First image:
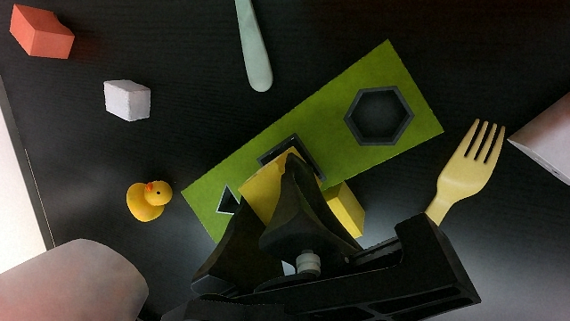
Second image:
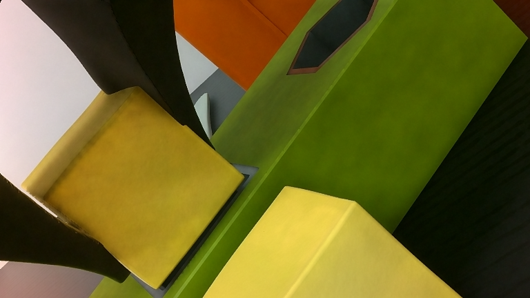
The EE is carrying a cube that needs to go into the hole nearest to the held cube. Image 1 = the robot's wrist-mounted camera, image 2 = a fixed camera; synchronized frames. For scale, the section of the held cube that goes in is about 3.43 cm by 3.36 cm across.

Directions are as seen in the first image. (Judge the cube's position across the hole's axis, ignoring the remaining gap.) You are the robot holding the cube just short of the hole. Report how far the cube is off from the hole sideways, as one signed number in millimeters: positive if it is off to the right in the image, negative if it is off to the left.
+1.1 mm
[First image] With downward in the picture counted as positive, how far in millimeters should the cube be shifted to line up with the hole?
-4.3 mm
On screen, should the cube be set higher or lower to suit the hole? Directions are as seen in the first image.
higher
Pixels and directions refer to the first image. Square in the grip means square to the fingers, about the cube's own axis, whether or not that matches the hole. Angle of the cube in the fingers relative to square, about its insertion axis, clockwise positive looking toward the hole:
+1.8°
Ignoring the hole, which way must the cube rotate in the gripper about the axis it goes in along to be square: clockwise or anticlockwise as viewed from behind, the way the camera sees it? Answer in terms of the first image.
anticlockwise
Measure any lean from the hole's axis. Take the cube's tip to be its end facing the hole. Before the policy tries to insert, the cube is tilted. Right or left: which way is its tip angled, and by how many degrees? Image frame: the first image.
Left, 4.0 degrees
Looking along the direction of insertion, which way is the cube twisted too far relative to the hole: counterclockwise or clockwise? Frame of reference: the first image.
counterclockwise
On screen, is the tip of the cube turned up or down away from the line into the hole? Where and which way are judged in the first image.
up
